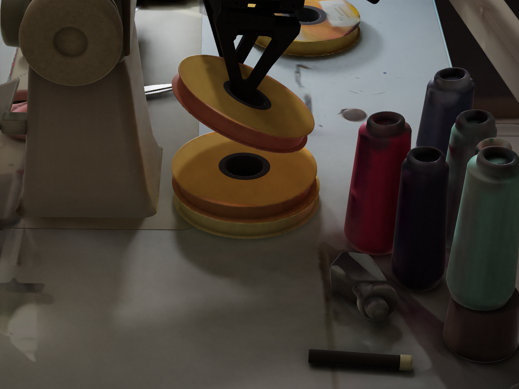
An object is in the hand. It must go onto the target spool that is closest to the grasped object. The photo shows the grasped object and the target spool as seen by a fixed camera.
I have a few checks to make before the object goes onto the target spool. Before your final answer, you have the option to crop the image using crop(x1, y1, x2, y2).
crop(90, 0, 390, 300)
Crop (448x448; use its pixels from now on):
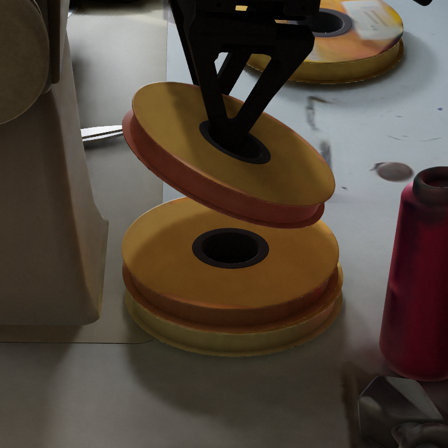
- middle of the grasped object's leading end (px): (223, 165)
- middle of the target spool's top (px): (230, 247)
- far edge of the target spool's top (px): (231, 191)
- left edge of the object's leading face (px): (120, 122)
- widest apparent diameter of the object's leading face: 221 px
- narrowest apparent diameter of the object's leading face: 87 px
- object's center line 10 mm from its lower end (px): (231, 150)
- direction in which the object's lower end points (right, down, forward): [-0.42, 0.80, 0.42]
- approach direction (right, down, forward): [-0.03, 0.84, 0.54]
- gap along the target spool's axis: 49 mm
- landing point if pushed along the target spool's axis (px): (222, 242)
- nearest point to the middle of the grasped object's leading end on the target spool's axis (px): (232, 170)

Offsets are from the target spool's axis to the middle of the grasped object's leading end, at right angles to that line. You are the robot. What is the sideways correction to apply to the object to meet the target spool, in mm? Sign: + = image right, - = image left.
+5 mm

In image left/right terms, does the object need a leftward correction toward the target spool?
No

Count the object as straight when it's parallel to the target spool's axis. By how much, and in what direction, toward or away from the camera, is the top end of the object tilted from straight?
5° away from the camera

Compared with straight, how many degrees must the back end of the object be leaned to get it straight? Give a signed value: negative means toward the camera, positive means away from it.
-5°

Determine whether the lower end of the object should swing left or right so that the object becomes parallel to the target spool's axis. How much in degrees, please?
right, 23 degrees

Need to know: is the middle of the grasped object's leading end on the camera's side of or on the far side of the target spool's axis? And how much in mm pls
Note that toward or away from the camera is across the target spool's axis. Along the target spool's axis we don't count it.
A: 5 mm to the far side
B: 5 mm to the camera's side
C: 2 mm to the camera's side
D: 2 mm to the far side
A

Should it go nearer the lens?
Yes
